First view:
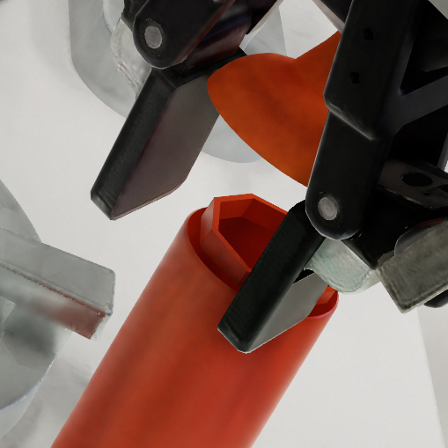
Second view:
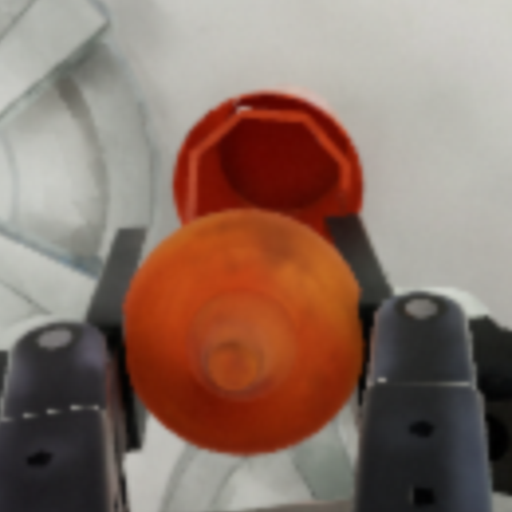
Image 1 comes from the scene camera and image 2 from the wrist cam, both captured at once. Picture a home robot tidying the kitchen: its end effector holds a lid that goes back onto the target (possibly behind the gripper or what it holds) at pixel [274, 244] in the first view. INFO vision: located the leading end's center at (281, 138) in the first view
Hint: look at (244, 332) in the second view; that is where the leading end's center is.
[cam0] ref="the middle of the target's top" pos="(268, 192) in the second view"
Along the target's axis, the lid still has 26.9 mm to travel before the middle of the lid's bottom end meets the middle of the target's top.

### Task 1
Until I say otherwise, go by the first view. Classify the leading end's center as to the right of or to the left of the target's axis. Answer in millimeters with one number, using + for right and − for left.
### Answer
-10
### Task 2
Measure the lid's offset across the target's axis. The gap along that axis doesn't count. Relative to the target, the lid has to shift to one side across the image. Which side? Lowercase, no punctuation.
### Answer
right
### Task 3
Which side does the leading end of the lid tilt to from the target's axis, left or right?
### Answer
left
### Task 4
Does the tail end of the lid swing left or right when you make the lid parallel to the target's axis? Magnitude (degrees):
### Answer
4.5° left
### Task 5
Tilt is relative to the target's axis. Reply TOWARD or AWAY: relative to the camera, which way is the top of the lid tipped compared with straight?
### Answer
AWAY
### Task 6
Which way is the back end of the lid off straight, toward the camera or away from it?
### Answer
Away from the camera, by 8.7°.
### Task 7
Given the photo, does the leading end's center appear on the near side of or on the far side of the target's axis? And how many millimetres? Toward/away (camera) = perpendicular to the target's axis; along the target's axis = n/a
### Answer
14 mm to the near side
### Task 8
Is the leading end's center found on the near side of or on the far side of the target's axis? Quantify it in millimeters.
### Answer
14 mm to the near side
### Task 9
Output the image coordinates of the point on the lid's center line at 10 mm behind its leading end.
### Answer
(314, 98)
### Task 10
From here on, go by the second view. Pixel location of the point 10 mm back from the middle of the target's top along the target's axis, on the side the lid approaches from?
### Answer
(269, 200)
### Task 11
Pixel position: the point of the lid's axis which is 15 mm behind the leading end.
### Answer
(244, 347)
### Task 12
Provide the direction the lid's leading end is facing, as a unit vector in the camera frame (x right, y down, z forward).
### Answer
[-0.04, -0.02, 1.00]
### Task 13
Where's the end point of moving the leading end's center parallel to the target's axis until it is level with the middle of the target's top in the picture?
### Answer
(245, 286)
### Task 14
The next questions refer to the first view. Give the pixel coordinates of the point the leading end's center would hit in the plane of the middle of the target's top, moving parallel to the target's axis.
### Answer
(210, 241)
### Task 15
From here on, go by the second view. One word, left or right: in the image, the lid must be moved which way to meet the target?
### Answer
right
